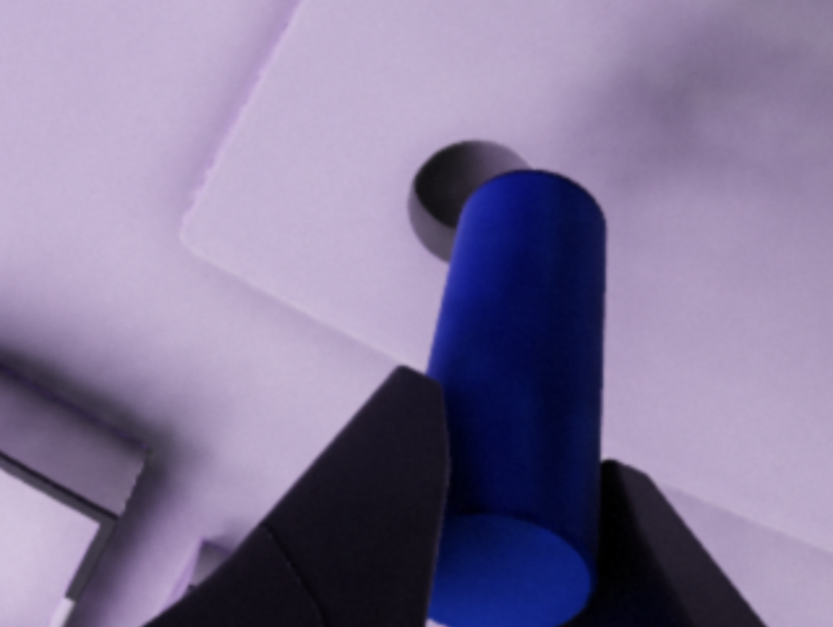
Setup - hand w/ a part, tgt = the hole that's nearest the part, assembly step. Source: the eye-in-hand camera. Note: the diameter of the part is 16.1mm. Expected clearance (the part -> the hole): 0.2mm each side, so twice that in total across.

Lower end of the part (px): (533, 229)
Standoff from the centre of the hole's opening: 18.6 mm
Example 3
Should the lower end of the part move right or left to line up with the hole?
Left
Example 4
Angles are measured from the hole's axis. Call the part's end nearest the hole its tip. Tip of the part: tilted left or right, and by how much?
Right by 10°
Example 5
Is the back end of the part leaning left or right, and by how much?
Left, 10°
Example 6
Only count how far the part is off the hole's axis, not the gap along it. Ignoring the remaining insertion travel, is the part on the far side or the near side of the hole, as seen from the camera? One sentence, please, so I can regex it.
It is on the near side.
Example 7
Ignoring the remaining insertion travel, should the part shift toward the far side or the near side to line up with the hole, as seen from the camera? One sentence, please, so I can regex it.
It should shift toward the far side.
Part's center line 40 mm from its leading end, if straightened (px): (570, 398)
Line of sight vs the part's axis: 34°
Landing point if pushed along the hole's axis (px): (522, 180)
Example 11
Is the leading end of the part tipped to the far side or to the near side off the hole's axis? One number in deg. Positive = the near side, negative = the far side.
13
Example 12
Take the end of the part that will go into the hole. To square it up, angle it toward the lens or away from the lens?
Away from the lens
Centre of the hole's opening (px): (476, 205)
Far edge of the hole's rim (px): (486, 268)
